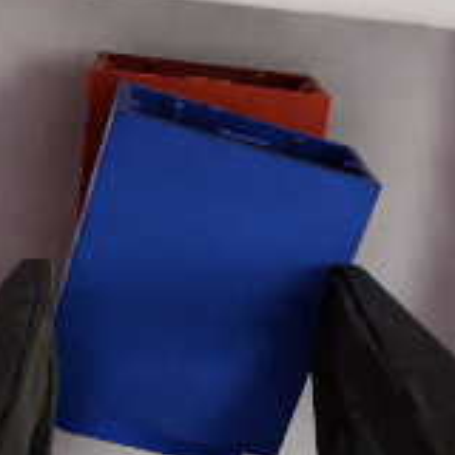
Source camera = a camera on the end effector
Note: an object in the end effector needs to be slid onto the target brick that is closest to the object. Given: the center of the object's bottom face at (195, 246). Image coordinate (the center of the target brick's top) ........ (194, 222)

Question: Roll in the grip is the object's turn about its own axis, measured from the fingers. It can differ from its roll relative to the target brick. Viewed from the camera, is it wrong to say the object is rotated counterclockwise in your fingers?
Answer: Yes
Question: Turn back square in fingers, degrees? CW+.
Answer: -15°
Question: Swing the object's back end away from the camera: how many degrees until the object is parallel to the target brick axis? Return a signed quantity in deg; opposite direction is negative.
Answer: -2
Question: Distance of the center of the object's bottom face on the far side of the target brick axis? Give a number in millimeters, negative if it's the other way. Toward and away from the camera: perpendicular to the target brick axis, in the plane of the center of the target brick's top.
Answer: 2.8
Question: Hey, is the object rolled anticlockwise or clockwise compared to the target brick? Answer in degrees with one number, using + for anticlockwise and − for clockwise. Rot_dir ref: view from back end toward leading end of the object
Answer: -10
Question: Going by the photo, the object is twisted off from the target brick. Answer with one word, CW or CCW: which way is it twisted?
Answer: CW
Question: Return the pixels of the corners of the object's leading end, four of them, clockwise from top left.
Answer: (120, 78), (354, 147), (261, 394), (43, 341)
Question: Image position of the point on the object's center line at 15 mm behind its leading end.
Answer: (201, 294)
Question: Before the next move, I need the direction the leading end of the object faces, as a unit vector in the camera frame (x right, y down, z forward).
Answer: [-0.06, -0.30, 0.95]
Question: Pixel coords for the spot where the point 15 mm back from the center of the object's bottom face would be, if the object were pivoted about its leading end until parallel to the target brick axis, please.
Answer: (199, 291)
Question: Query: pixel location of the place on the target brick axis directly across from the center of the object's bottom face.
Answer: (195, 226)
